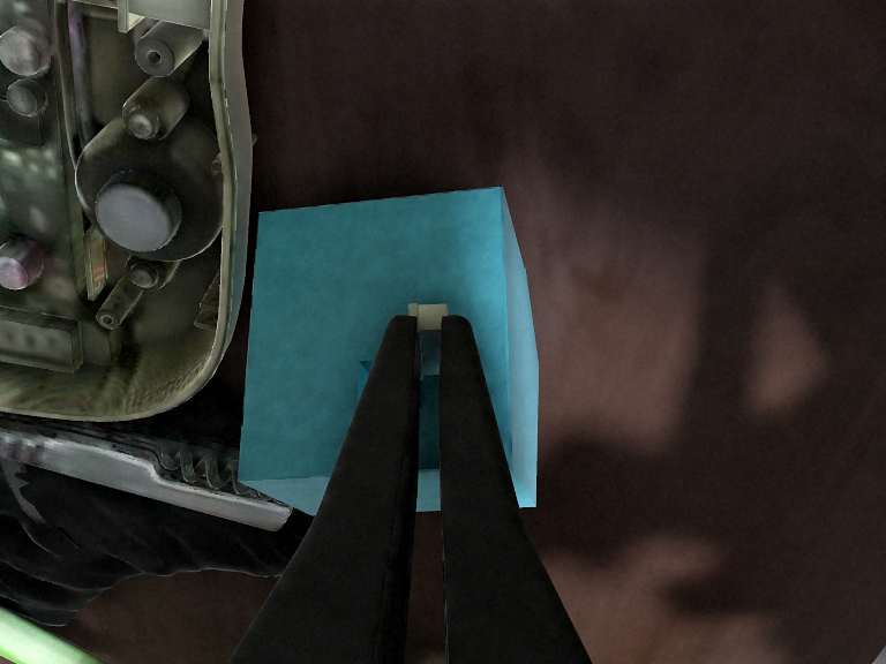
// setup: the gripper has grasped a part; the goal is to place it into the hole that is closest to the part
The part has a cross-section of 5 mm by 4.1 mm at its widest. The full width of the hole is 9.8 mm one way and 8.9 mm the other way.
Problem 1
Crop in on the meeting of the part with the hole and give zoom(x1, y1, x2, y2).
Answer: zoom(250, 230, 540, 520)
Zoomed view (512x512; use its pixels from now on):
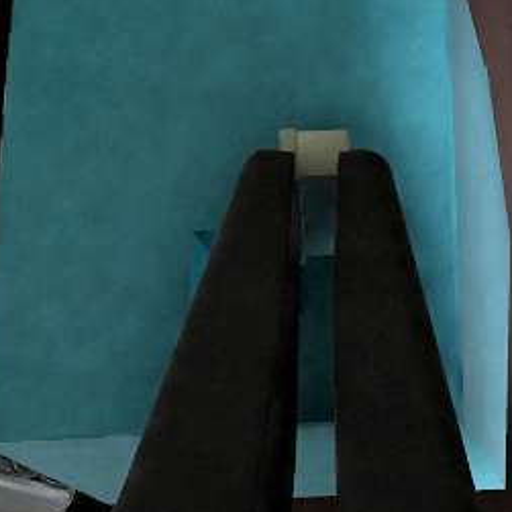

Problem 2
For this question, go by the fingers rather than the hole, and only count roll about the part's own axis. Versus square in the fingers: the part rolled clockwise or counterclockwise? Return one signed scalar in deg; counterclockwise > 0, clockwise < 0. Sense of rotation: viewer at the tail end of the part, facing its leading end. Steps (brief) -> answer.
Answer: Across its leading end, its midline runs from (289, 239) to (350, 236)
Square in the fingers, that would run from (289, 237) to (350, 238)
So it's rolled about 4° counterclockwise
Answer: 4

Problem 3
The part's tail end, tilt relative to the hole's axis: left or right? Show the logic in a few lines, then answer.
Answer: Leading end at (319, 238)
10 mm back along its center line: (317, 193)
If it were straight, that would be at (292, 196)
The difference has a component of 24.9 px right
At about 12.99 px/mm, that's 24.9 / 12.99 = 1.9 mm
Its tail end leans asin(1.9 / 10) = 11° that way, so its leading end points left
Answer: Right

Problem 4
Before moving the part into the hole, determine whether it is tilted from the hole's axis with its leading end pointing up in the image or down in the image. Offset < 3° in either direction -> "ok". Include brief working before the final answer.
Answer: Leading end at (319, 238)
10 mm back along its center line: (317, 193)
If it were straight, that would be at (292, 196)
The difference has a component of 2.2 px up in the image
At about 12.45 px/mm, that's 2.2 / 12.45 = 0.2 mm
Its tail end leans asin(0.2 / 10) = 1° that way, so its leading end points down in the image
Answer: ok

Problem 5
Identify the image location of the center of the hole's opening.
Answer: (247, 277)

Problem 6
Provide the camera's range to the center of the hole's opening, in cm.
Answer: 12.8 cm

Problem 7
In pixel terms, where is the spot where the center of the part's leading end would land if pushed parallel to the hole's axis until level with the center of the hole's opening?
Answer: (325, 247)

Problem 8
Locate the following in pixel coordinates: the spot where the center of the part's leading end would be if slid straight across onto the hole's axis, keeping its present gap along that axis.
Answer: (239, 269)
